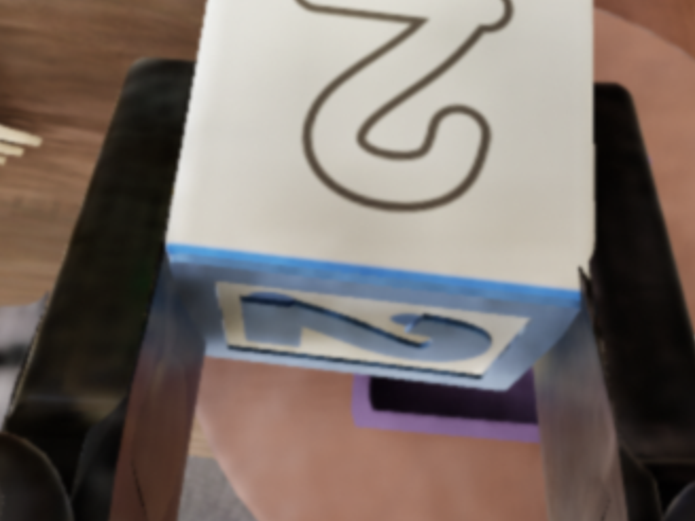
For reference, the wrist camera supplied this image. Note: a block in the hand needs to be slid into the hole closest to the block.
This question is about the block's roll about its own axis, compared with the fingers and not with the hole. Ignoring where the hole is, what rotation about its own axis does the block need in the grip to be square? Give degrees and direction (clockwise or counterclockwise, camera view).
2° counterclockwise
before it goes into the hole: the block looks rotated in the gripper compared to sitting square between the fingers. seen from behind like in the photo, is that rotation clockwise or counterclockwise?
clockwise
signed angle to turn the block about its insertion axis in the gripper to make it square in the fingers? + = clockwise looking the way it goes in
-2°
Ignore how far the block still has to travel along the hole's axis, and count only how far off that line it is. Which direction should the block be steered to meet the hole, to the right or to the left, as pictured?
It should be steered to the right.
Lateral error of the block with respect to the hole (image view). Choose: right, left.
Left
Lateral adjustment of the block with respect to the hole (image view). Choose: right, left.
Right
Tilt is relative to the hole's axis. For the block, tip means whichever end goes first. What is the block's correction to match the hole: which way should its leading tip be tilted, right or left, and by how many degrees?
Right, 2 degrees
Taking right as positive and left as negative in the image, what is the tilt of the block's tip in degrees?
-2°
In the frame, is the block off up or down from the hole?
up
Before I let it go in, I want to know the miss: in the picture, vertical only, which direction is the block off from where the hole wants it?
Up
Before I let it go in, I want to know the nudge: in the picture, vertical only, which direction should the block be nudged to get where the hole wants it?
Down
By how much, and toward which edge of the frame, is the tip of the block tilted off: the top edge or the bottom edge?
5° toward the bottom edge
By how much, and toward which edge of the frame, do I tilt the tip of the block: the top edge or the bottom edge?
5° toward the top edge
